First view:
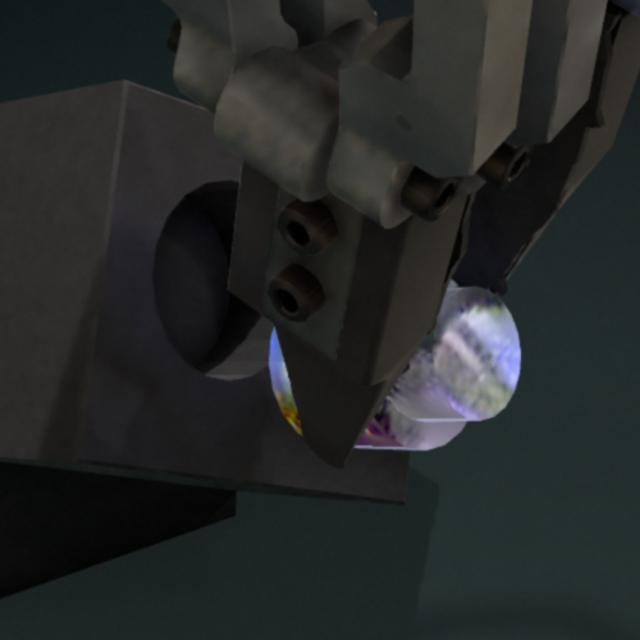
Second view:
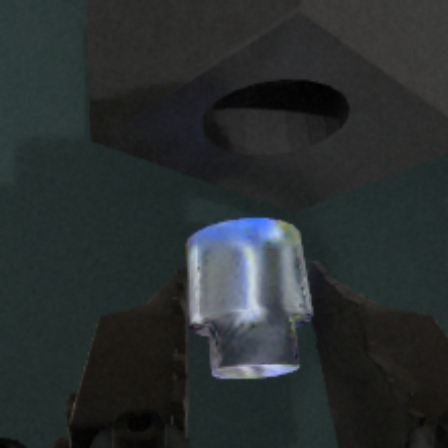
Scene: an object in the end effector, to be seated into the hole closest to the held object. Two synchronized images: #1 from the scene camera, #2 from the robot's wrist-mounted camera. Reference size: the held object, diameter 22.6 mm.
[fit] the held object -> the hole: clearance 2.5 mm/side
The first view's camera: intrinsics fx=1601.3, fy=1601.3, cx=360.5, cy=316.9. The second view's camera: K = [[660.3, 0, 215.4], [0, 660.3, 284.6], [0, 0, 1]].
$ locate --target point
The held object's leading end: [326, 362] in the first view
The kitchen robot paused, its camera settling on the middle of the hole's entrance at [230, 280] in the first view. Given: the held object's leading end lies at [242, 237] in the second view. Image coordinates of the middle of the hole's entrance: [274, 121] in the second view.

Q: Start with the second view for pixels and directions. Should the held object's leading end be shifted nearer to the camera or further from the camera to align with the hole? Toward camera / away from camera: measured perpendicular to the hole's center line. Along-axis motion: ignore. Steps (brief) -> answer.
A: The second view: leading end at [242, 237], hole at [274, 121]
The first view: leading end at [326, 362], hole at [230, 280]
Let g be the gap along the axis, d the offset away from the second view's camera, and s the offset to the right in the second view
s ≈ -8.2 mm
In the second view it looks 20.7 mm out along the axis: 0.88 g + 0.48 d + 0.02 s = 20.7
In the first view it looks 11.3 mm across the axis (down is positive): 0.78 d - 0.63 s = 11.3
Solving: g = 19.4 mm, d = 7.9 mm
Final answer: nearer
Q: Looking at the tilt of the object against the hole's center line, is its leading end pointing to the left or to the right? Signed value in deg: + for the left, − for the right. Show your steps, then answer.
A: Leading end at [242, 237]
20 mm back along its center line: [252, 338]
If it were straight, that would be at [251, 339]
The difference has a component of 1.4 px to the right
At about 5.44 px/mm, that's 1.4 / 5.44 = 0.3 mm
Its tail end leans asin(0.3 / 20) = 1° that way, so its leading end points to the left
Final answer: 1
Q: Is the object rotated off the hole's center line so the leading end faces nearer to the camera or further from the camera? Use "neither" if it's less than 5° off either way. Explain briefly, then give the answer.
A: If it were straight, the object would be seen about 71° from end-on
It's seen about 68° from end-on
Its tail end leans 71 - 68 = 3° nearer to the camera, so its leading end points further from the camera
Final answer: neither
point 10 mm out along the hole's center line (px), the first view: [280, 277]
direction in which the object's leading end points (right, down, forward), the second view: [-0.08, -0.95, 0.31]
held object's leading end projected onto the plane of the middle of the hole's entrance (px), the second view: [234, 145]
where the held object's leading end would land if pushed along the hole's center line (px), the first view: [227, 362]
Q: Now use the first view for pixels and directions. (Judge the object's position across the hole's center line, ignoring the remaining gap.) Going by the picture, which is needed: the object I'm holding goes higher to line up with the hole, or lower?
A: higher
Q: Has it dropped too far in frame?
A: Yes
